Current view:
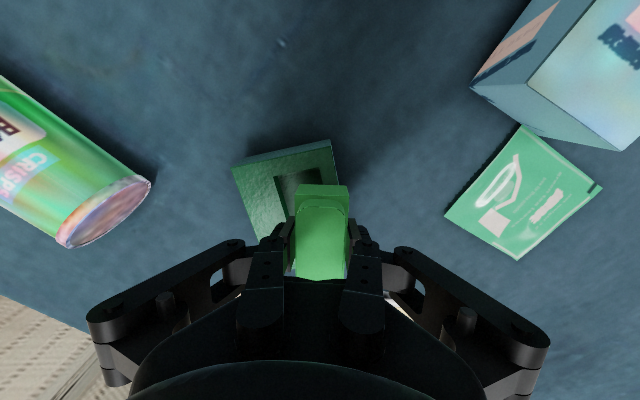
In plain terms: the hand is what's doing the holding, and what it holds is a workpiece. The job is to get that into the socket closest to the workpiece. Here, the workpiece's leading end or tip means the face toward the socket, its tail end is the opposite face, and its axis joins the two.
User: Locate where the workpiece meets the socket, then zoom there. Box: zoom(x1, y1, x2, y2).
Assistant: zoom(220, 110, 410, 300)
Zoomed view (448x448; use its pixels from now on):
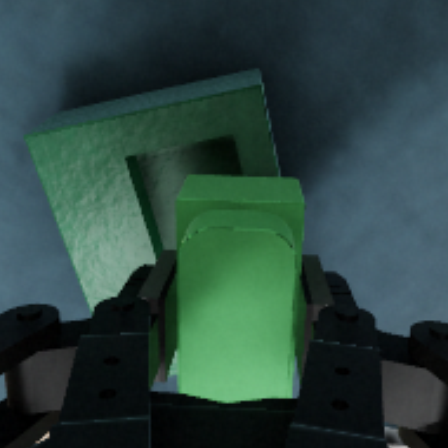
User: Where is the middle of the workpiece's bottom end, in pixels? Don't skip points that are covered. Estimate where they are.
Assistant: [239, 277]
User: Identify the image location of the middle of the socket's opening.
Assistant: [203, 240]
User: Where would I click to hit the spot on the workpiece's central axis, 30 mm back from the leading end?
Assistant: [235, 330]
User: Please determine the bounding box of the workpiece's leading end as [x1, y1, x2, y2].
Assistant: [186, 174, 299, 368]
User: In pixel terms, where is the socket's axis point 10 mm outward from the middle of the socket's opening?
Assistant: [201, 254]
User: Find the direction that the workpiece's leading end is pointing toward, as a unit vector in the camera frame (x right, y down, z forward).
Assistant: [0.04, -0.33, 0.94]
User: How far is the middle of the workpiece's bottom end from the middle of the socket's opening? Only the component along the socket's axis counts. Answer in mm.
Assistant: 19 mm
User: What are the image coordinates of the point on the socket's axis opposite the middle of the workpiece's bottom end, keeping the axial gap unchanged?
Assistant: [198, 268]
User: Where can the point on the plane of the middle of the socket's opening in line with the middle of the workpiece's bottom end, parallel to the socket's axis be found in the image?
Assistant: [240, 249]
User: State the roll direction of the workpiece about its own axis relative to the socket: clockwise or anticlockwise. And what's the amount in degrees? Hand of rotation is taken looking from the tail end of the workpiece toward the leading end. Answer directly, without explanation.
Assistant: clockwise, 14 degrees
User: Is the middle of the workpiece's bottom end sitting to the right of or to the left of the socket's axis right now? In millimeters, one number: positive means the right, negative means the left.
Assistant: +13
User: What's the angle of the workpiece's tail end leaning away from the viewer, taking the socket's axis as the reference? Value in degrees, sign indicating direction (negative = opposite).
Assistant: -4
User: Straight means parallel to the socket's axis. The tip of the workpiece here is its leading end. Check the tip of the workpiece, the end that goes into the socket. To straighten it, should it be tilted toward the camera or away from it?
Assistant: Toward the camera
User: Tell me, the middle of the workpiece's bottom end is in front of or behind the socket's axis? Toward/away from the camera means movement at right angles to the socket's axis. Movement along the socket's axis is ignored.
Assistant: behind
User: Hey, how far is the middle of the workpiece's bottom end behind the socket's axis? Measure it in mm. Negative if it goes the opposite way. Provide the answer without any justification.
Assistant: +2
